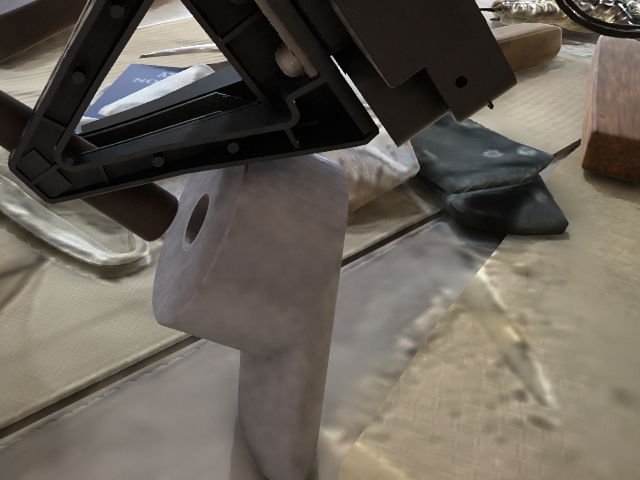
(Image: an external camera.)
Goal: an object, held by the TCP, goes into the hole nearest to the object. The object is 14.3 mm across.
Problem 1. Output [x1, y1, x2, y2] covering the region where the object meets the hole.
[100, 170, 240, 310]
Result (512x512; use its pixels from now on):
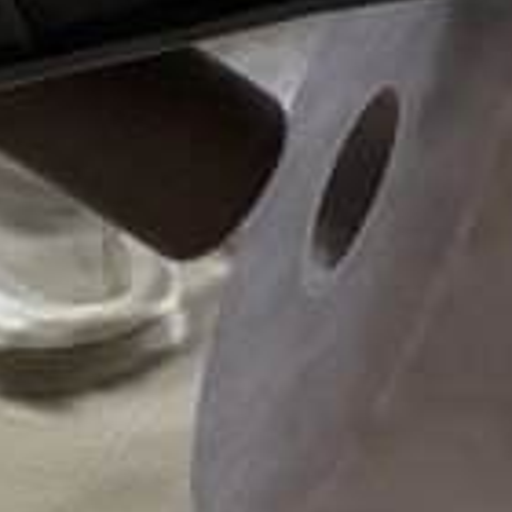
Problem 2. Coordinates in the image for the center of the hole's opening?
[353, 182]
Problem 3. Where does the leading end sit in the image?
[239, 188]
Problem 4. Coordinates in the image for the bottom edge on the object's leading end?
[186, 271]
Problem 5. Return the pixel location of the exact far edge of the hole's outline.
[329, 173]
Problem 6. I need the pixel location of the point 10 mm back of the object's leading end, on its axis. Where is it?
[124, 116]
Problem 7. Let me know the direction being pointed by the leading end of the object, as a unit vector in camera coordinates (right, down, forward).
[0.72, 0.51, 0.48]
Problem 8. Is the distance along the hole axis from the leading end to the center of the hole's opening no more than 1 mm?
No
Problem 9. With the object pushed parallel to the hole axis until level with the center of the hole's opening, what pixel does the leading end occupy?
[343, 228]
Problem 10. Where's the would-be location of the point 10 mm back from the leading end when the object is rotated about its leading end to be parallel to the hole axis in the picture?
[109, 138]
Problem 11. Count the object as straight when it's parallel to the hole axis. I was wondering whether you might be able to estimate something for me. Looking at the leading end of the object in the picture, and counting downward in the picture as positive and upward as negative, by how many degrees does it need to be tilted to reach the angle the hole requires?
-11°
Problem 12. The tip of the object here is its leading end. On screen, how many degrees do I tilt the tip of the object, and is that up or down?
11°, up
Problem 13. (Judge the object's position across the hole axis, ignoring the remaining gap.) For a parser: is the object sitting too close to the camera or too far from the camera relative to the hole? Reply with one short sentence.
It is too close to the camera.
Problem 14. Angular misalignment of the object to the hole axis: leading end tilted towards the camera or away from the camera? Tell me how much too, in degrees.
Away, 6 deg
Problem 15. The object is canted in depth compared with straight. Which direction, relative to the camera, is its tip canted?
Away from the camera
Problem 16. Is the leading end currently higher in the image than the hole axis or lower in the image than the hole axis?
Lower
